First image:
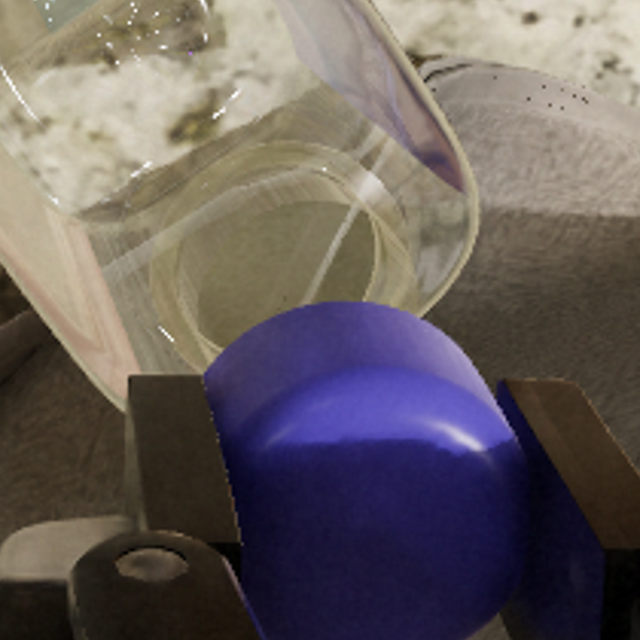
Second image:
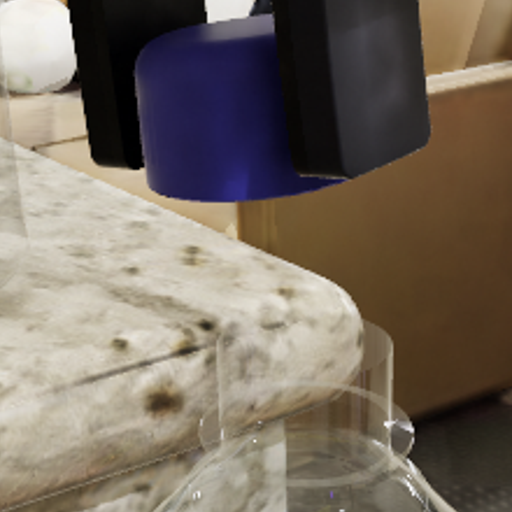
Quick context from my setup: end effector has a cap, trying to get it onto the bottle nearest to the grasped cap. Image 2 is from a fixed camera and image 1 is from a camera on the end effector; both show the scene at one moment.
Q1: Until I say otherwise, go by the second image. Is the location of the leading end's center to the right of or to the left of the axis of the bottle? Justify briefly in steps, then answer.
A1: Leading end at (258, 171), bottle at (303, 342)
Gap along the axis ≈ 26.9 mm
Pushed straight on, it lands at (264, 348)
Its miss has a component of 38.7 px left
Scale that way ≈ 6.91 px/mm
Offset = 38.7 / 6.91 = 5.6 mm
Answer: Left
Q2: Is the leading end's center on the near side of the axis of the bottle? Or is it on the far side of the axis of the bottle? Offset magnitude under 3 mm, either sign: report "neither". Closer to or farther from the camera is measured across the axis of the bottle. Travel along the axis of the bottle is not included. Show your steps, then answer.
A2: The second image: leading end at (258, 171), bottle at (303, 342)
The first image: leading end at (335, 448), bottle at (308, 309)
Let g be the gap along the axis, d the offset away from the second image's camera, and s the offset to the right in the second image
s ≈ -5.6 mm
In the second image it looks 23.7 mm out along the axis: 0.92 g + 0.4 d + 0.01 s = 23.7
In the first image it looks 12.7 mm out along the axis: 0.39 g - 0.92 d - 0.02 s = 12.7
Solving: g = 26.8 mm, d = -2.3 mm
Answer: neither
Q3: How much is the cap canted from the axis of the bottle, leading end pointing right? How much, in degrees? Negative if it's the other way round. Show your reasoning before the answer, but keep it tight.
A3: Leading end at (258, 171)
20 mm back along its center line: (243, 27)
If it were straight, that would be at (253, 26)
The difference has a component of 10.1 px left
At about 7.55 px/mm, that's 10.1 / 7.55 = 1.3 mm
Its tail end leans asin(1.3 / 20) = 4° that way, so its leading end points right
Answer: 4
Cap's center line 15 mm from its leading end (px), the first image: (364, 518)
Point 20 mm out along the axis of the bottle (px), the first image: (353, 373)
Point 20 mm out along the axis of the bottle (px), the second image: (300, 212)
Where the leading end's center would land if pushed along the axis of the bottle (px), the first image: (278, 352)
